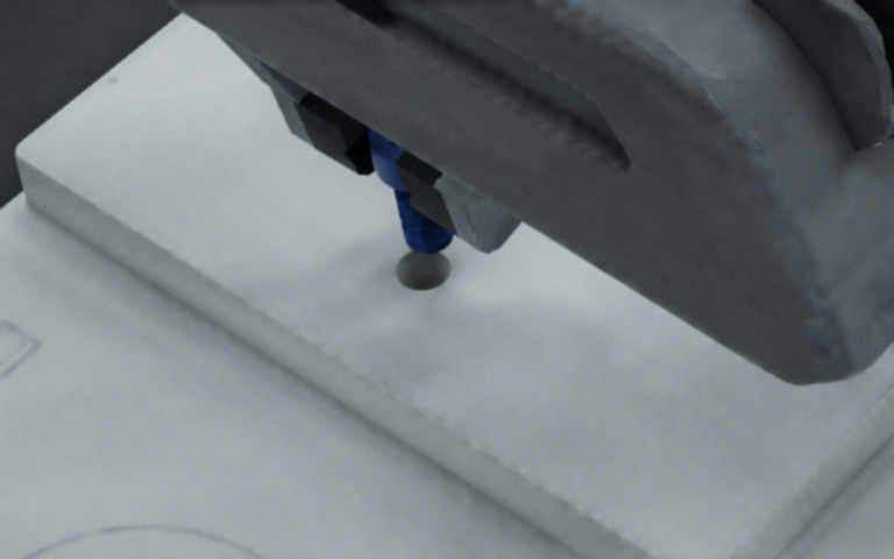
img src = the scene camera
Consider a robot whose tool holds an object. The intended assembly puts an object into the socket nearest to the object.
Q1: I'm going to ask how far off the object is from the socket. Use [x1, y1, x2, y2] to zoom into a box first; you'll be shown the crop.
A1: [350, 190, 490, 330]
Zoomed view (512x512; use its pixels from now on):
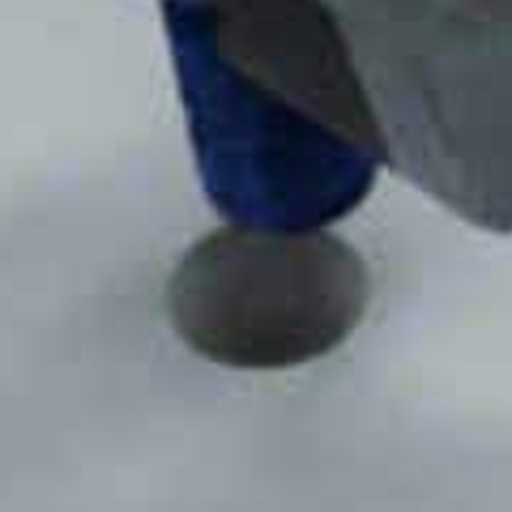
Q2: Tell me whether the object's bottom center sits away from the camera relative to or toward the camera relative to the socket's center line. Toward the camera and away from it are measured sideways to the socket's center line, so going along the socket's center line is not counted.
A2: Away
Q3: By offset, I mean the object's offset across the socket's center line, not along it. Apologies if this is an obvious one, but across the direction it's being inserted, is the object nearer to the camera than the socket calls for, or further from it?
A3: further
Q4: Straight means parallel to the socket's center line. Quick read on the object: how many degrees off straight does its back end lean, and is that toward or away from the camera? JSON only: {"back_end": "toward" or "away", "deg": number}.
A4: {"back_end": "toward", "deg": 7}
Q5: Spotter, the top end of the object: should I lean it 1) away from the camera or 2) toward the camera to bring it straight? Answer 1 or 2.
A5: 1
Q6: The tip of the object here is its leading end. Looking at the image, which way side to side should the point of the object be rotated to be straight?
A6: Left
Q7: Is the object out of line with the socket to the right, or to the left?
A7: right
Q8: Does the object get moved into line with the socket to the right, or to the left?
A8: left
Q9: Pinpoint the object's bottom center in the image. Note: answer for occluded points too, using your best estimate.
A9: (290, 167)
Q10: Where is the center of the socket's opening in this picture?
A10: (266, 291)
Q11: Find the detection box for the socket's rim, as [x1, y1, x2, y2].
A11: [167, 217, 366, 365]
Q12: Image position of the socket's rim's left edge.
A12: (167, 302)
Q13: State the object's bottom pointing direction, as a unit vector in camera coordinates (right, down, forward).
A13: [0.11, 0.56, 0.82]
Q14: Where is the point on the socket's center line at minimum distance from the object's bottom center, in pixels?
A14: (255, 194)
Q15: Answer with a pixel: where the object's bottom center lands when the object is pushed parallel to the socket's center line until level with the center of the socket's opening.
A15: (301, 264)
